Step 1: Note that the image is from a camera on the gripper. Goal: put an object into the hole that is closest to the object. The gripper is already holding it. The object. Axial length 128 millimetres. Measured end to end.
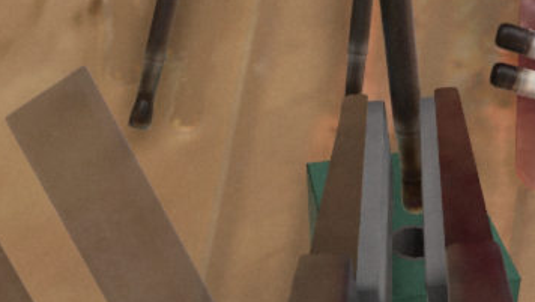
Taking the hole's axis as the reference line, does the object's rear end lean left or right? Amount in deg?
left, 6.4 degrees
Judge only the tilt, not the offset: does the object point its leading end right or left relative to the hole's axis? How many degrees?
right, 6.4 degrees
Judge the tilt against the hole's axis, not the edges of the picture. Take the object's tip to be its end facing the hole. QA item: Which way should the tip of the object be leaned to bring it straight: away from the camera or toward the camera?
The tip should be leaned 1.5° toward the camera.
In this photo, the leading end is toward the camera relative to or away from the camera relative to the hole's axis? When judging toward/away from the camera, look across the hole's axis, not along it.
toward
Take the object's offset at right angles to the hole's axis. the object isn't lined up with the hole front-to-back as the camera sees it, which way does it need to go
back, away from the camera
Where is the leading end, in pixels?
(416, 204)
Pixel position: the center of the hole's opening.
(414, 242)
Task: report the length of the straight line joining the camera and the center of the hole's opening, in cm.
17.0 cm
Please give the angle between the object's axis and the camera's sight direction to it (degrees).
49.9 degrees
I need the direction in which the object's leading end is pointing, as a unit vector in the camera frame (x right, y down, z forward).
[0.08, 0.83, 0.55]
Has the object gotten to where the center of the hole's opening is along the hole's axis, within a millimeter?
no
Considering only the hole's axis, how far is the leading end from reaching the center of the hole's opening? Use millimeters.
11.4 mm
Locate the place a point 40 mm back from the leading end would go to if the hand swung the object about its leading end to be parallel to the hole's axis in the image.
(424, 24)
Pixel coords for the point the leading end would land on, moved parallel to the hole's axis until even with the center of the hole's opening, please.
(414, 247)
